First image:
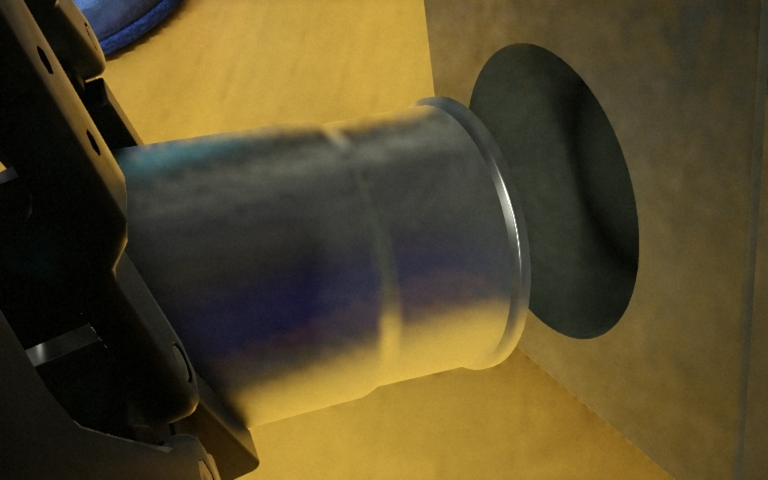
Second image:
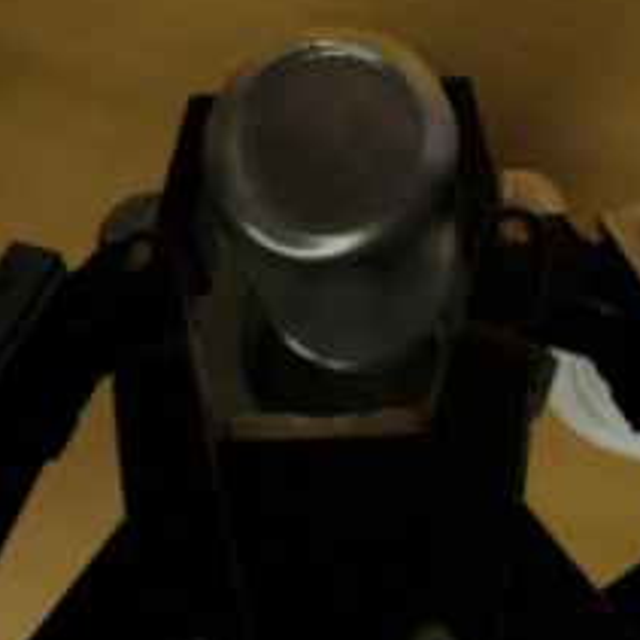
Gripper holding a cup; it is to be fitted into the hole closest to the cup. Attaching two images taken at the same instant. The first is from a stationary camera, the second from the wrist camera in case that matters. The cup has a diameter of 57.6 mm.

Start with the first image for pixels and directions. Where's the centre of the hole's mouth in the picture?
(538, 195)

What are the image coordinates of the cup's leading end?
(450, 233)

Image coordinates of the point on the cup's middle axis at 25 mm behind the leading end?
(340, 256)

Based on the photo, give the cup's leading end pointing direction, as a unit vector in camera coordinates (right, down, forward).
[0.91, -0.19, 0.37]

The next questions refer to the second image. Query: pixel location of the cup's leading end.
(353, 256)

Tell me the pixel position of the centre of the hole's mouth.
(339, 325)

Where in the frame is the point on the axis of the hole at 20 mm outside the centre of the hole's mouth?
(332, 299)

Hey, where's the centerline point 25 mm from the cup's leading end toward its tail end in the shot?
(347, 227)

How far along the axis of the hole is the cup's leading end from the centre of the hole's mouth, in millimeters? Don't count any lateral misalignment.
14.3 mm

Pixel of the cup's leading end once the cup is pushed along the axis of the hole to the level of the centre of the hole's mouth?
(357, 276)

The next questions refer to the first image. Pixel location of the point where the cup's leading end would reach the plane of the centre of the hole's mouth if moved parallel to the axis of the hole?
(509, 216)

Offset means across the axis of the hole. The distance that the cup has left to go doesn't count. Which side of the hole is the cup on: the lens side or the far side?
the far side

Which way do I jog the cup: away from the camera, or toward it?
toward

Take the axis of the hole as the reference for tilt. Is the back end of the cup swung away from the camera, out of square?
No

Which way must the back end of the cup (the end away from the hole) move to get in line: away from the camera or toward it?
Away from the camera

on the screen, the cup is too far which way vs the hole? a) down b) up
a

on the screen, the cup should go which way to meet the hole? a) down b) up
b

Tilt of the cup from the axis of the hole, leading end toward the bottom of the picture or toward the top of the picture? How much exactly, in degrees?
Down, 4 degrees

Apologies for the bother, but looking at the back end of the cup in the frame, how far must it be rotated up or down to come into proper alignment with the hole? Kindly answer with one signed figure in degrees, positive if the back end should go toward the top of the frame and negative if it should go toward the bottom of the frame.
-4°
